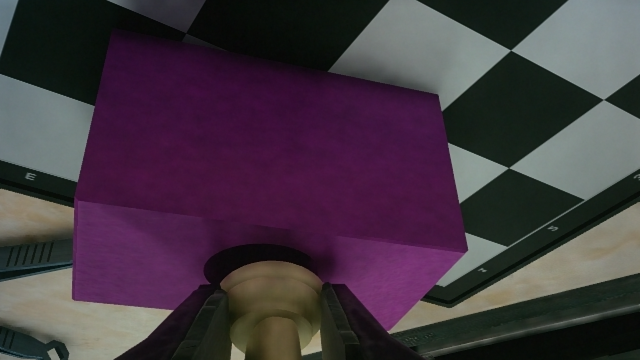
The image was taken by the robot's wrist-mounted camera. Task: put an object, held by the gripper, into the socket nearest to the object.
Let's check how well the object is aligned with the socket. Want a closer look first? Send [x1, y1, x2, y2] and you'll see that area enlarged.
[160, 110, 410, 360]
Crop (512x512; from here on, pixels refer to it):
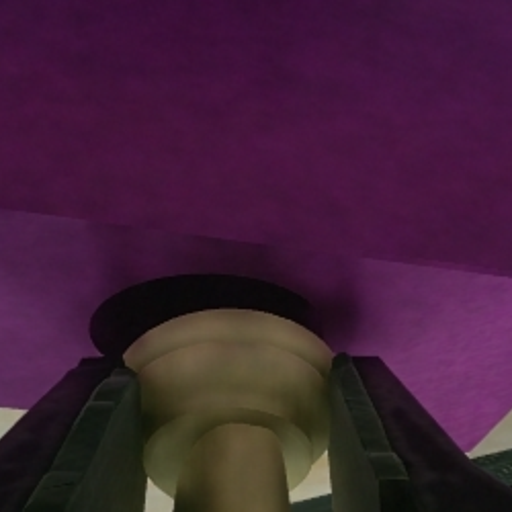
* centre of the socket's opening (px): [207, 333]
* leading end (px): [228, 380]
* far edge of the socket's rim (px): [207, 385]
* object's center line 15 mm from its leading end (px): [228, 495]
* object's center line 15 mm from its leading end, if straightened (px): [227, 510]
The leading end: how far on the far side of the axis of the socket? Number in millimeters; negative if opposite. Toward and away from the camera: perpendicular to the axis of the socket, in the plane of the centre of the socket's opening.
1.6
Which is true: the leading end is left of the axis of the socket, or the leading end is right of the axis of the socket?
right
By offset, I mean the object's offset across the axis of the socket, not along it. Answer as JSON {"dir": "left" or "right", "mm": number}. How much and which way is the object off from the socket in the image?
{"dir": "right", "mm": 2.4}
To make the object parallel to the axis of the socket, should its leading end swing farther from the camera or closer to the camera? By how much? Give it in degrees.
closer, 12.5°
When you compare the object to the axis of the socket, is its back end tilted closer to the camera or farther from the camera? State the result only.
closer
